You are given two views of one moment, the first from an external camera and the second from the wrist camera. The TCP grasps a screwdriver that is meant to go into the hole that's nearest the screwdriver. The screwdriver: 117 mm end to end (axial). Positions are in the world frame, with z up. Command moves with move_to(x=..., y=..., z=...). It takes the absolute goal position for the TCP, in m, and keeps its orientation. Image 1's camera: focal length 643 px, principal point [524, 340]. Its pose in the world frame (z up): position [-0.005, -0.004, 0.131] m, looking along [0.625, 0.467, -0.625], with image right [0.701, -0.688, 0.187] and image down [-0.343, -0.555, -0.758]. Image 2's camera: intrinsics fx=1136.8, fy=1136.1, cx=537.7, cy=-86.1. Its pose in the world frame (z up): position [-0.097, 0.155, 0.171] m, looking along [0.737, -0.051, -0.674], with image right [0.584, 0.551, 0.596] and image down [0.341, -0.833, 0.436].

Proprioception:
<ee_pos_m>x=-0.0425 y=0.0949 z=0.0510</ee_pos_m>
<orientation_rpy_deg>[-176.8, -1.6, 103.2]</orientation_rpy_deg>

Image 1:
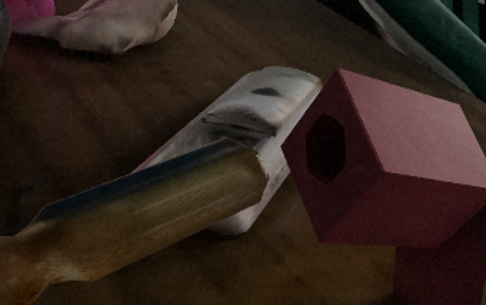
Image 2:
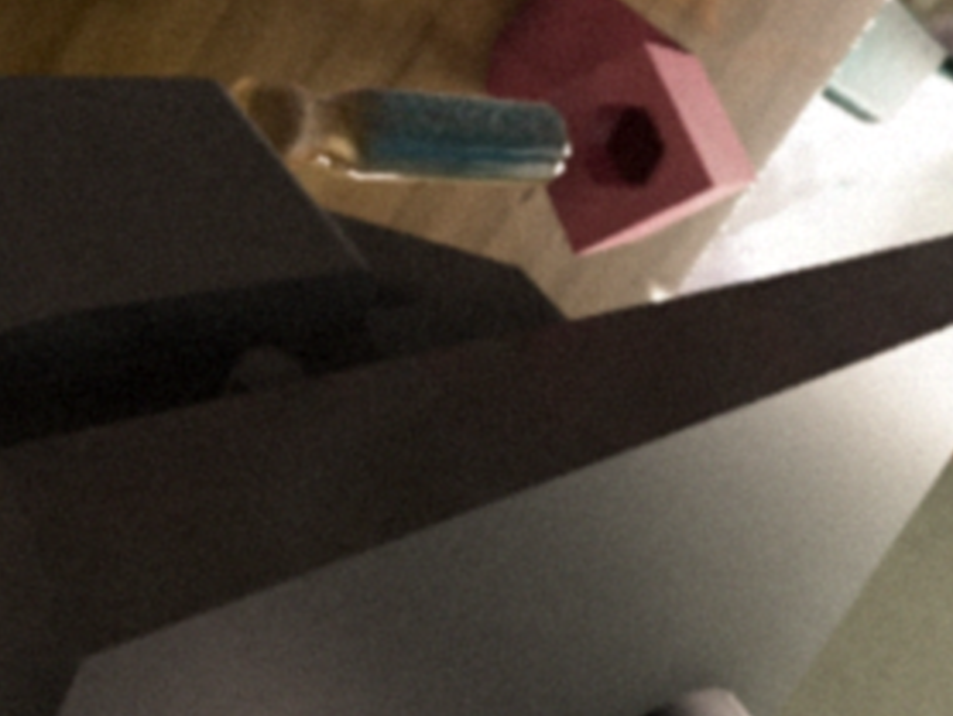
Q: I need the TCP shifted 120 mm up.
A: move_to(x=-0.0425, y=0.0949, z=0.1710)
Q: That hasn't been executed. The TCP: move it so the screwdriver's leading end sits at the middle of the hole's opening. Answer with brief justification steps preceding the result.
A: Now at x=-0.0425 y=0.0949 z=0.0510
Move by x=0.0184 y=0.0034 z=-0.0009
x: -0.0425 + 0.0184 = -0.0241
y: 0.0949 + 0.0034 = 0.0983
z: 0.0510 - 0.0009 = 0.0501
=> move_to(x=-0.0241, y=0.0983, z=0.0501)
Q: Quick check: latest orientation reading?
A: [-176.8, -1.6, 103.2]
